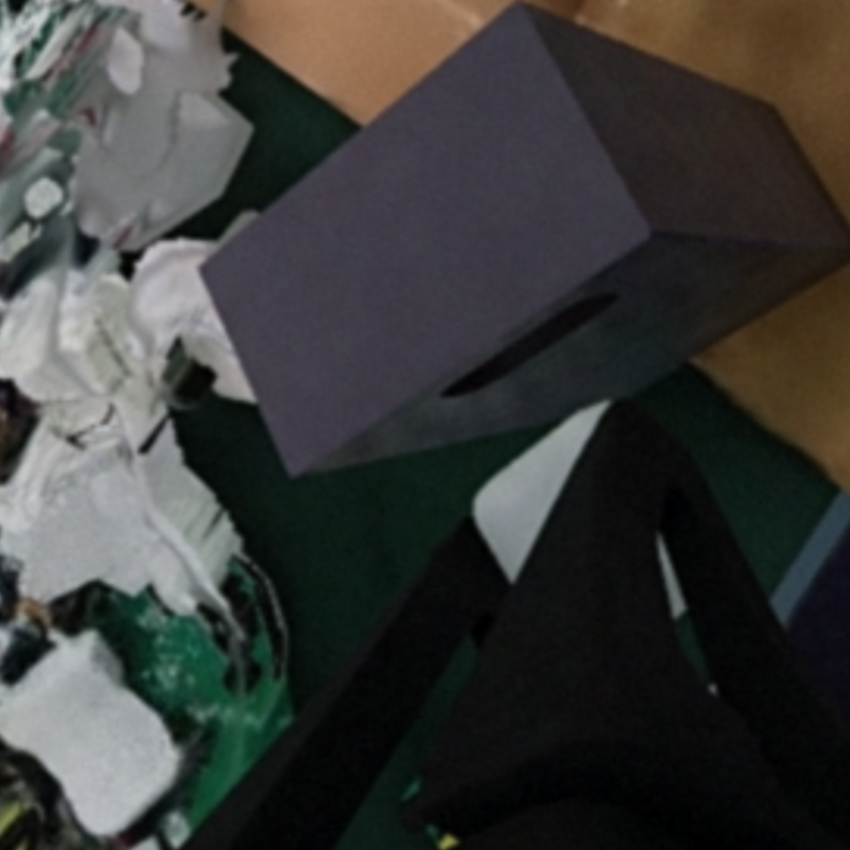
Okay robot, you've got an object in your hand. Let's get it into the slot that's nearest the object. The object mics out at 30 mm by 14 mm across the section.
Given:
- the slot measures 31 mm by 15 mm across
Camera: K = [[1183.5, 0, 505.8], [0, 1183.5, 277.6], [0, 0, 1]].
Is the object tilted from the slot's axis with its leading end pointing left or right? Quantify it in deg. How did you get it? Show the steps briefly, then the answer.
Leading end at (539, 444)
10 mm back along its center line: (576, 503)
If it were straight, that would be at (571, 506)
The difference has a component of 5.9 px right
At about 6.98 px/mm, that's 5.9 / 6.98 = 0.8 mm
Its back end leans asin(0.8 / 10) = 5° that way, so its leading end points left
So: left, 5 degrees

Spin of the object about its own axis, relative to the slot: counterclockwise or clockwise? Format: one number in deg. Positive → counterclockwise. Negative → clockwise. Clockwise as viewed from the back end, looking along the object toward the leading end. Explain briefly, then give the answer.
Across its leading end, its midline runs from (483, 488) to (601, 397)
Matched to the slot, that would run from (476, 490) to (607, 395)
So it's rolled about 8° counterclockwise
So: 8

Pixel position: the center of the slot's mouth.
(528, 347)

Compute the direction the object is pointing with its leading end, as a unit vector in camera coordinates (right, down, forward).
[-0.52, -0.81, 0.26]

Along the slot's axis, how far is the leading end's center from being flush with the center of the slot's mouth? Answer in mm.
13.7 mm

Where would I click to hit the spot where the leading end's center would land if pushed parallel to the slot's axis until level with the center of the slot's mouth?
(497, 362)
